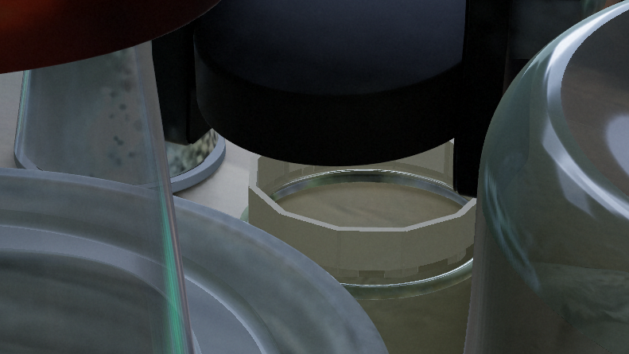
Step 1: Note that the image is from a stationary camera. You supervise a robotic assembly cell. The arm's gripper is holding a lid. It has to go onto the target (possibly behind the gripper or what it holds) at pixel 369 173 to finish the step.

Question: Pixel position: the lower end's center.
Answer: (344, 89)
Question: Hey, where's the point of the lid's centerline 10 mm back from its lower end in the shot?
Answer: (342, 38)
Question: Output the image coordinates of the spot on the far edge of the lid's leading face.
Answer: (346, 17)
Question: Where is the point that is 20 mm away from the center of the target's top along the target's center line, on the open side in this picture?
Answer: (372, 73)
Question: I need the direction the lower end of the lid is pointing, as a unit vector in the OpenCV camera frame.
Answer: [0.02, 0.83, 0.56]
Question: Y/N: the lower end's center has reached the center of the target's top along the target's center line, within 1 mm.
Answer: no
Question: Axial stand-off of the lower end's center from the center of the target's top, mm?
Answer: 21.5 mm
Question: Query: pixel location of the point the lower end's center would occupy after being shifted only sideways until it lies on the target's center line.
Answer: (372, 65)
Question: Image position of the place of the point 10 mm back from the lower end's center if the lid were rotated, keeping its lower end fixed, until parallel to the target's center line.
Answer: (345, 35)
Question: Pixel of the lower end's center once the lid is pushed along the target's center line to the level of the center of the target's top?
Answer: (341, 199)
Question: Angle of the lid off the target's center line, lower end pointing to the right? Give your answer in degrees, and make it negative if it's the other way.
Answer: 3
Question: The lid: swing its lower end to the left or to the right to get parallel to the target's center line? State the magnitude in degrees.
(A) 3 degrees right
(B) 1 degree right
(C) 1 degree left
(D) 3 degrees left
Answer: D
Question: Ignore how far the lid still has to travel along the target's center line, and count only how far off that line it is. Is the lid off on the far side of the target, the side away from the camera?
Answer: No
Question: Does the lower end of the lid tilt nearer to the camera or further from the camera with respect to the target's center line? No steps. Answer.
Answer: further
